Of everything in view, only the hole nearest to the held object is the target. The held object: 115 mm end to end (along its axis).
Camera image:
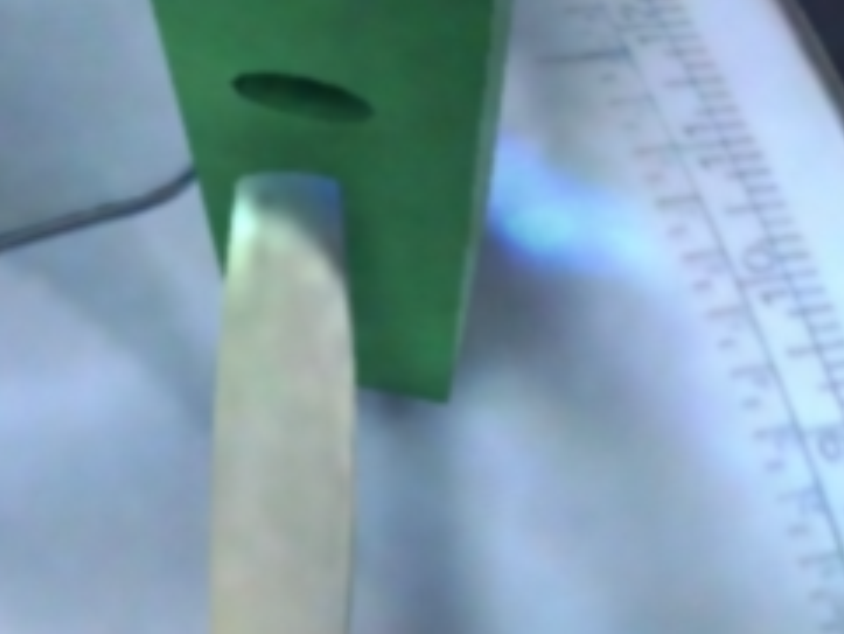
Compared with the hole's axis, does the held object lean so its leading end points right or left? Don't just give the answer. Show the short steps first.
Leading end at x=288, y=183
30 mm back along its center line: x=283, y=468
If it were straight, that would be at x=215, y=459
The difference has a component of 68.4 px right
At about 11.3 px/mm, that's 68.4 / 11.3 = 6.1 mm
Its back end leans asin(6.1 / 30) = 12° that way, so its leading end points left
=> left
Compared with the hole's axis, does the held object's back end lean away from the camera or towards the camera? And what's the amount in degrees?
towards, 1°
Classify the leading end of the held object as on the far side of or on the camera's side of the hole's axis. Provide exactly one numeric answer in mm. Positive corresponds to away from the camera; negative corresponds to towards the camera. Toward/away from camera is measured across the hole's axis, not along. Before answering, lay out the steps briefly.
Leading end at x=288, y=183, hole at x=302, y=97
Gap along the axis ≈ 5.3 mm
Pushed straight in, it lands at x=300, y=140
Its miss has a component of 42.2 px away from the camera
Scale that way ≈ 5.76 px/mm
Offset = 42.2 / 5.76 = 7.3 mm
=> 7.3
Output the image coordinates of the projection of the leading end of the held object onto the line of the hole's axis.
x=290, y=141
